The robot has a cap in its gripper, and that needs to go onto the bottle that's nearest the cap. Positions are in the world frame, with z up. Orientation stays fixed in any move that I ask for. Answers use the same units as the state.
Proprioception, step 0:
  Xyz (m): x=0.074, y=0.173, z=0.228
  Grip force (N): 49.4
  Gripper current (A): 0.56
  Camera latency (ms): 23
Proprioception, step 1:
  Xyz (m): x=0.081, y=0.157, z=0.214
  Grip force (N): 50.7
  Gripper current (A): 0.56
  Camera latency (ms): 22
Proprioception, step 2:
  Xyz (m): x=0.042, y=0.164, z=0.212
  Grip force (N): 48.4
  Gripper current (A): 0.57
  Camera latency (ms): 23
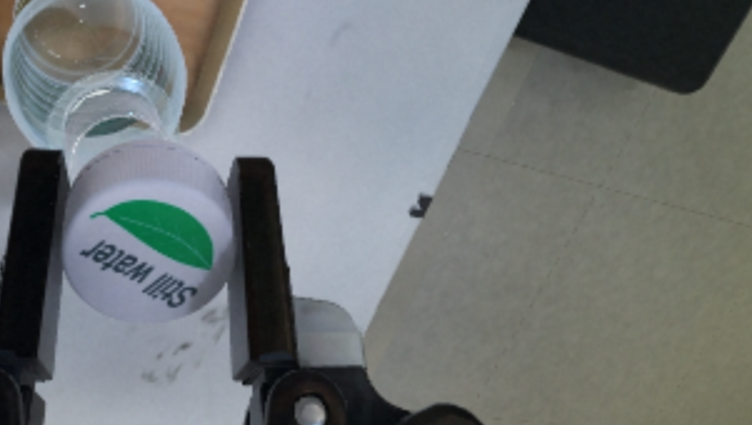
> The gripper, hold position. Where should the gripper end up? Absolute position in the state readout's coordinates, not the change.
x=0.042, y=0.164, z=0.212
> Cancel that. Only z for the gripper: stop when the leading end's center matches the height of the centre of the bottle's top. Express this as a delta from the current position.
x=0.000, y=0.000, z=-0.023
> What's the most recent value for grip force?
48.4 N
